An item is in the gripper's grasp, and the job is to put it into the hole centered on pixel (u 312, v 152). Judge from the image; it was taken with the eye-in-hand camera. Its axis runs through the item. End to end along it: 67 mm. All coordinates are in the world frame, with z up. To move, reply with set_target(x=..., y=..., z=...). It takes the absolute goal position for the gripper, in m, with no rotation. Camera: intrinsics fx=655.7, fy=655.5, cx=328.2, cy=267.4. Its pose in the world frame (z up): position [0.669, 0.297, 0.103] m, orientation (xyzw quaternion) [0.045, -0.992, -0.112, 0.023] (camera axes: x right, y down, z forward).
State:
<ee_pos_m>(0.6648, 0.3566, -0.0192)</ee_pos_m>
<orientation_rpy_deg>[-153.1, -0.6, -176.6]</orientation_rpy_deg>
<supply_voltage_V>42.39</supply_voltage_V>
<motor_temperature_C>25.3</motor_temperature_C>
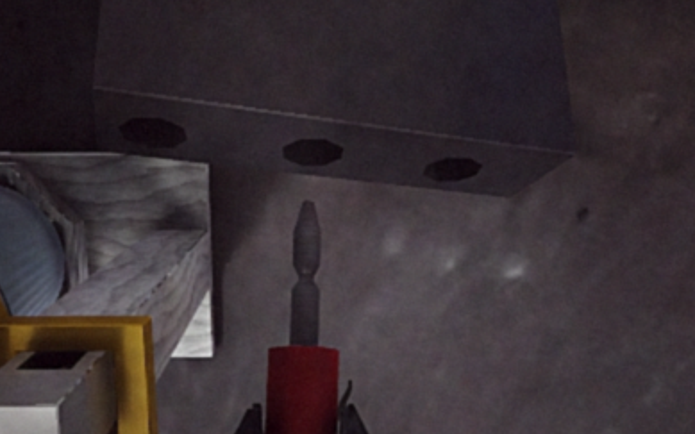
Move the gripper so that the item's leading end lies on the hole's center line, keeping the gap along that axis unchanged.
set_target(x=0.6626, y=0.3670, z=-0.0383)
